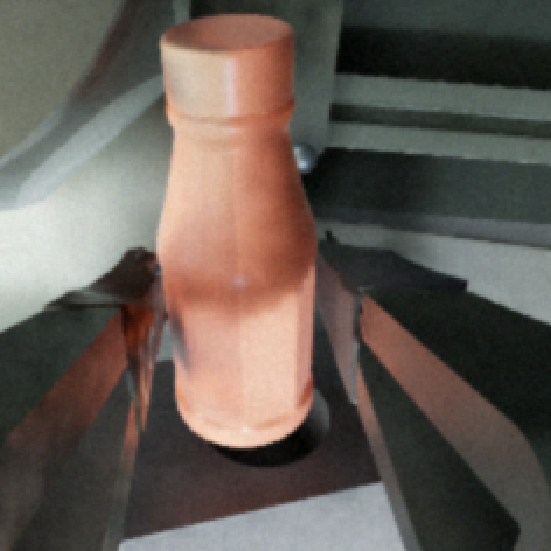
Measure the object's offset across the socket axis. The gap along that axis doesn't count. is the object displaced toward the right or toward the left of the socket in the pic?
toward the left

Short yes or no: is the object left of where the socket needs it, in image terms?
Yes

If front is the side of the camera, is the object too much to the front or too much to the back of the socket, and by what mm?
Too much to the front, 5.1 mm.

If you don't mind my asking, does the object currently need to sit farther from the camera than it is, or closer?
farther
